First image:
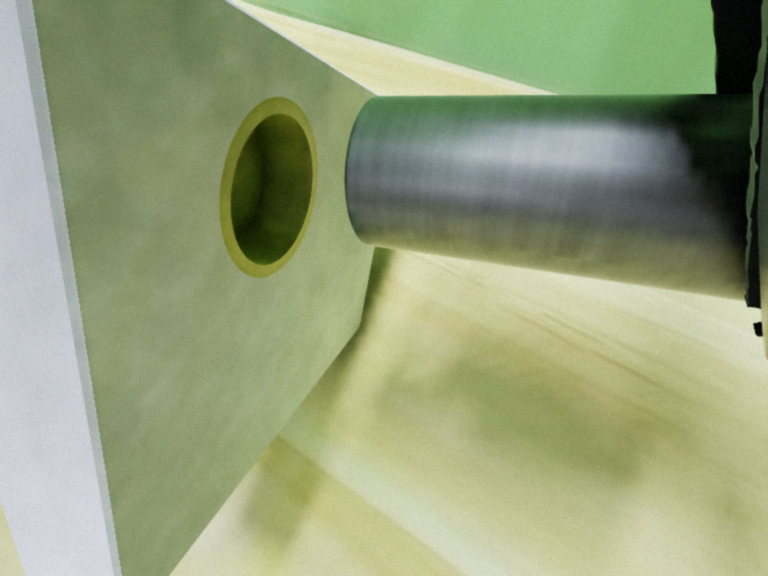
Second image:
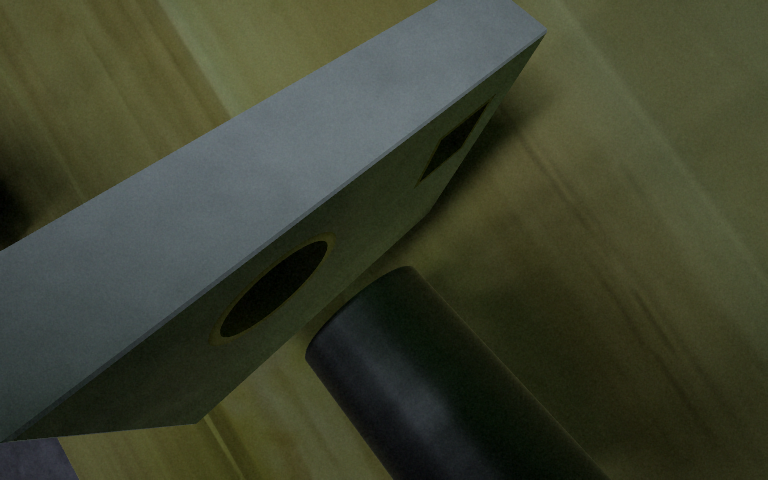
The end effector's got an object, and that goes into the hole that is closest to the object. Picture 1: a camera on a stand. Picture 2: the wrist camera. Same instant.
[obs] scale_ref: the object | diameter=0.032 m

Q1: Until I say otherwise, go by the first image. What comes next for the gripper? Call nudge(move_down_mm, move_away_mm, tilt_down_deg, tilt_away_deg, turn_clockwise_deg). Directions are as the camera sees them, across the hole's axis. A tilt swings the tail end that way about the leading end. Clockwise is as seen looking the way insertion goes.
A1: nudge(8.9, -7.6, 7, 8, 0)
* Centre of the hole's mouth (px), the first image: (278, 194)
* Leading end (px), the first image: (375, 175)
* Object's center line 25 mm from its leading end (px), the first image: (487, 183)
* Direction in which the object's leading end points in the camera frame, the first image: [-0.93, -0.18, 0.33]
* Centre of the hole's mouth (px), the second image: (277, 288)
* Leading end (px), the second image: (361, 312)
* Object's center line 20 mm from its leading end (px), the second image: (419, 383)
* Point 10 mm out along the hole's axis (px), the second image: (305, 318)
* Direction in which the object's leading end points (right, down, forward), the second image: [-0.64, -0.70, 0.32]
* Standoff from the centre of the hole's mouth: 19 mm
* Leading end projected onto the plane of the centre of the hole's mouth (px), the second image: (305, 255)
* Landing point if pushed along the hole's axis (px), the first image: (301, 158)
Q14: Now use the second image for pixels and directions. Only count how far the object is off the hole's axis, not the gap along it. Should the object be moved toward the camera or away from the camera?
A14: away from the camera
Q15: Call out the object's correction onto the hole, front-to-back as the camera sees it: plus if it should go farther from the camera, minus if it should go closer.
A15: +6 mm
